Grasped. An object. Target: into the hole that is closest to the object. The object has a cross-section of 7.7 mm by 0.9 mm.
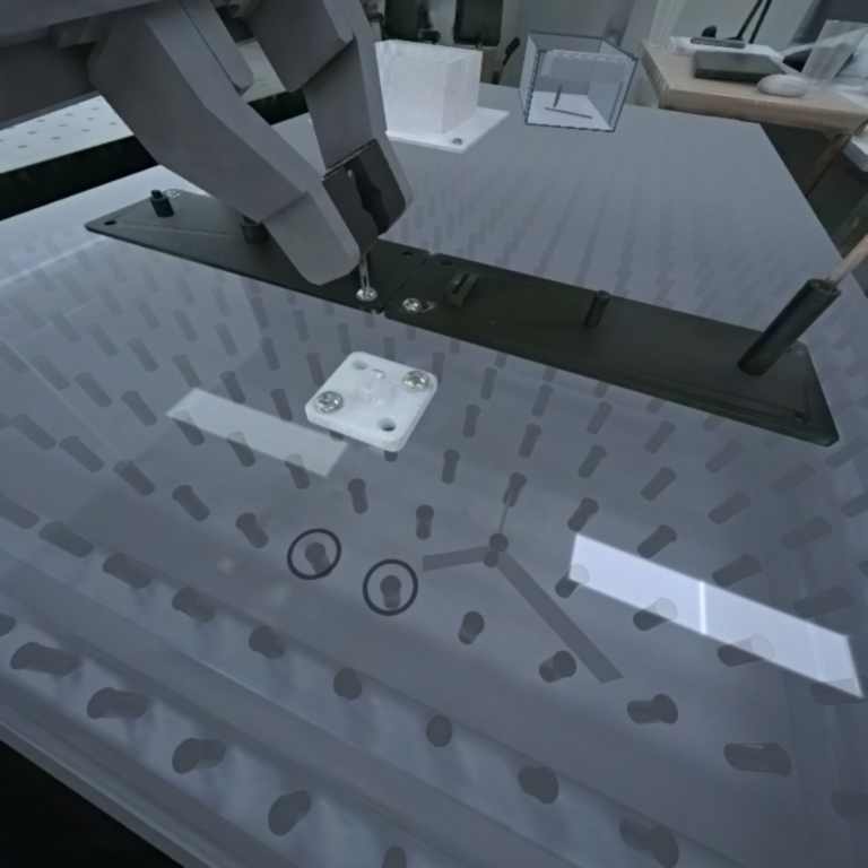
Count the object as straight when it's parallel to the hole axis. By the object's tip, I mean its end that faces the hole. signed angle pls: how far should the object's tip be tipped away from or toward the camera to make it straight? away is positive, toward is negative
-5°

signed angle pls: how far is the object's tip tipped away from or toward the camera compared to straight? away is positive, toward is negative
+5°

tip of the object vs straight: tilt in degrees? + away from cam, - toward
+5°

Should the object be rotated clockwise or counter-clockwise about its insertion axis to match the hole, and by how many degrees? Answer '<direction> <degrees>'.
clockwise 20

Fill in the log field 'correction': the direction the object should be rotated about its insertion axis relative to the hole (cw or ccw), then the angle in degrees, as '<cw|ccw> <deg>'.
cw 20

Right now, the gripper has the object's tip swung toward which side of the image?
Right

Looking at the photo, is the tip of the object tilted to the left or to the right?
To the right.

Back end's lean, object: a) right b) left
b

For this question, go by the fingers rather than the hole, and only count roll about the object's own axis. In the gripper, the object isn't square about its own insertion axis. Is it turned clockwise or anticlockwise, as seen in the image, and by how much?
anticlockwise, 20°

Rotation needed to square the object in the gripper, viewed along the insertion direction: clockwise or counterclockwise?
Clockwise

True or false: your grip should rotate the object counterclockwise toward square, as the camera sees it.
False
